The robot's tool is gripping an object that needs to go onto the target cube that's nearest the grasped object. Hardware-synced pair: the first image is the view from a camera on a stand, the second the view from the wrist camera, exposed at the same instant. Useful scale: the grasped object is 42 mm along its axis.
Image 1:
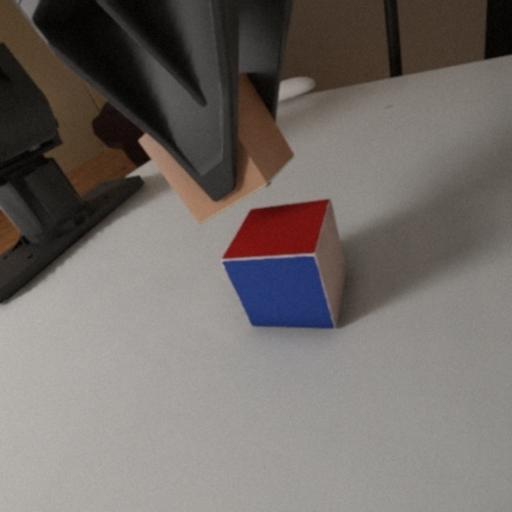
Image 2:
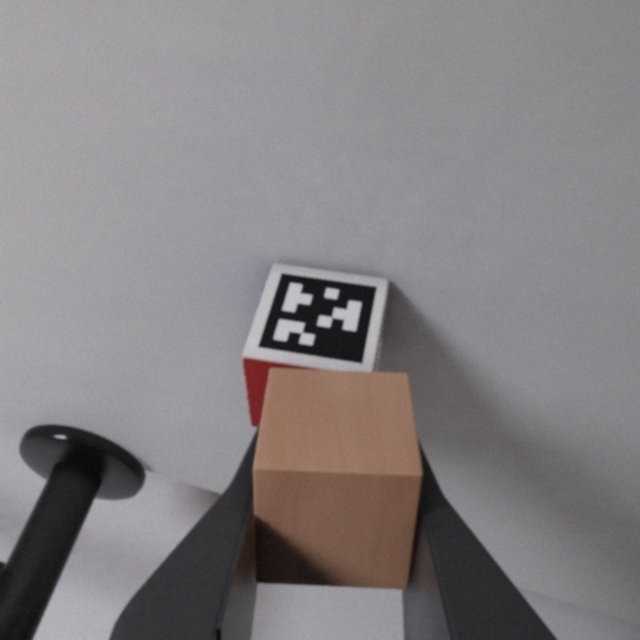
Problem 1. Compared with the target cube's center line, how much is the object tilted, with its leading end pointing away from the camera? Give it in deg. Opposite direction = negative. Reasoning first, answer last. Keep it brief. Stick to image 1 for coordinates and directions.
If it were straight, the object would be seen about 67° from end-on
It's seen about 84° from end-on
Its tail end leans 84 - 67 = 17° away from the camera, so its leading end points toward the camera
So: -17
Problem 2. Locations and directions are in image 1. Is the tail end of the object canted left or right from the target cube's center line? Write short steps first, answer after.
Leading end at (250, 190)
10 mm back along its center line: (237, 171)
If it were straight, that would be at (242, 170)
The difference has a component of 5.6 px left
At about 2.31 px/mm, that's 5.6 / 2.31 = 2.4 mm
Its tail end leans asin(2.4 / 10) = 14° that way, so its leading end points right
So: Left
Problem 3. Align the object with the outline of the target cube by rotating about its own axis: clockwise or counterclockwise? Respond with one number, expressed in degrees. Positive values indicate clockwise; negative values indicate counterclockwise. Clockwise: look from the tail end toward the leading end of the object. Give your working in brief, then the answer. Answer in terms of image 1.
Across its leading end, its midline runs from (219, 209) to (285, 169)
Matched to the target cube, that would run from (219, 208) to (285, 169)
So it's rolled about 1° counterclockwise
So: 1
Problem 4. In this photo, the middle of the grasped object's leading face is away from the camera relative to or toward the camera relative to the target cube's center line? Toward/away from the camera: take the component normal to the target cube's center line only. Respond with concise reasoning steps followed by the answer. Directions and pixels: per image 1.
Image 1: leading end at (250, 190), target cube at (277, 227)
Image 2: leading end at (336, 424), target cube at (306, 404)
Let g be the gap along the axis, d the offset away from image 1's camera, and s the offset to the right in image 1
s ≈ -5.9 mm
In image 1 it looks 19.5 mm out along the axis: 0.87 g + 0.5 d + 0.01 s = 19.5
In image 2 it looks 10.0 mm across the axis (right is positive): 0.83 d + 0.56 s = 10.0
Solving: g = 13.3 mm, d = 16.0 mm
So: Away
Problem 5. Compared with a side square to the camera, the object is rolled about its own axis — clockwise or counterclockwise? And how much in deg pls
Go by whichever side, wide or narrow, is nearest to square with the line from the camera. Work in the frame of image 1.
Clockwise, 30°
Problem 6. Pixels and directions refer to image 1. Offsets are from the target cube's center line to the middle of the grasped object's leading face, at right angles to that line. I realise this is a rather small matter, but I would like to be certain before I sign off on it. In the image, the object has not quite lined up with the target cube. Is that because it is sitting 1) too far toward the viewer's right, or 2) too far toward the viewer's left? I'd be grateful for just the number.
2
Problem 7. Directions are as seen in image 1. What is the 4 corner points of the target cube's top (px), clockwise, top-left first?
(249, 208), (331, 197), (316, 254), (219, 260)
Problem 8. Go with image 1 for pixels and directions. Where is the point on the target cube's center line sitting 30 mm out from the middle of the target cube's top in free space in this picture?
(255, 162)
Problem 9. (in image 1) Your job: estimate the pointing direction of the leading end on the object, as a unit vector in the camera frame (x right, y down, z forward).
[0.55, 0.79, 0.26]
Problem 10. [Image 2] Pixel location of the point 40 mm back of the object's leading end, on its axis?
(334, 526)
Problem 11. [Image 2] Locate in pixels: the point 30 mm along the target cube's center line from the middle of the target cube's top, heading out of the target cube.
(285, 488)
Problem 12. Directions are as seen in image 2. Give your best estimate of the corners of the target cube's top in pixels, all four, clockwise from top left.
(239, 355), (372, 376), (364, 447), (249, 427)
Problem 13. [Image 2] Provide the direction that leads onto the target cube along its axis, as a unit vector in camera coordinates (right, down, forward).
[0.19, -0.74, 0.64]
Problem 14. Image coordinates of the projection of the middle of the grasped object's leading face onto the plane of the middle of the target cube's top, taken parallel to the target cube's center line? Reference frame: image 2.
(343, 387)
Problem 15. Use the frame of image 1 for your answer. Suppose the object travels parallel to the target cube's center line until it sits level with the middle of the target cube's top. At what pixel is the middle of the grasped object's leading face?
(259, 215)
